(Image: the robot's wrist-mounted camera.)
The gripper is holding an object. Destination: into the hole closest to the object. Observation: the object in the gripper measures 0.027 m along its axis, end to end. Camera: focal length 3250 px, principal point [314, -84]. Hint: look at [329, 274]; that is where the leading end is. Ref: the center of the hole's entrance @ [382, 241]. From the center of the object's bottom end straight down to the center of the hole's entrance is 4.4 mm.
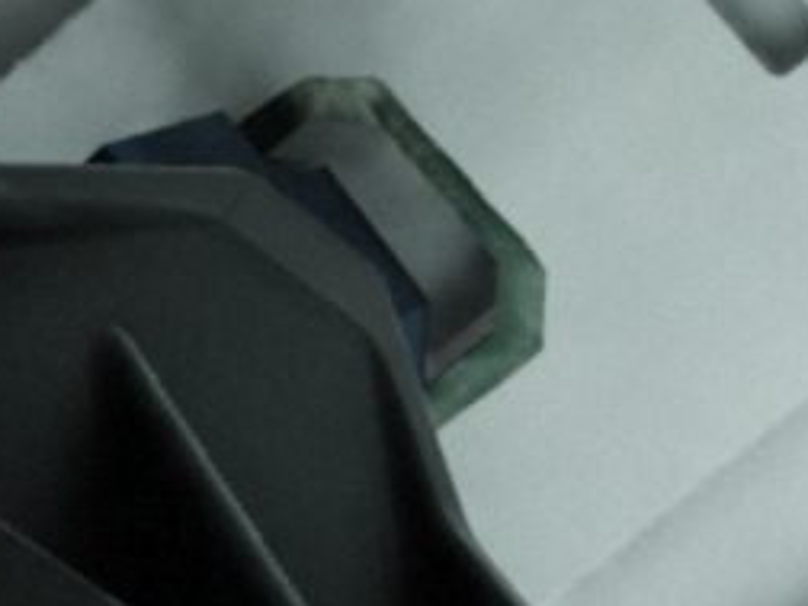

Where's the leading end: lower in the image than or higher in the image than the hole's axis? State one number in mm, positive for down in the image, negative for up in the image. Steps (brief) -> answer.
Leading end at [329, 274], hole at [382, 241]
Gap along the axis ≈ 4.4 mm
Pushed straight in, it lands at [338, 259]
Its miss has a component of 19.1 px down in the image
Scale that way ≈ 15.01 px/mm
Offset = 19.1 / 15.01 = 1.3 mm
Answer: 1.3
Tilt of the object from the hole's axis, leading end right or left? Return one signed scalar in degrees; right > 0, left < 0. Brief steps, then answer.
Leading end at [329, 274]
10 mm back along its center line: [265, 302]
If it were straight, that would be at [308, 311]
The difference has a component of 44.0 px left
At about 16.2 px/mm, that's 44.0 / 16.2 = 2.7 mm
Its tail end leans asin(2.7 / 10) = 16° that way, so its leading end points right
Answer: 16
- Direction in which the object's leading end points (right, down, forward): [0.40, -0.07, 0.91]
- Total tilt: 16 deg
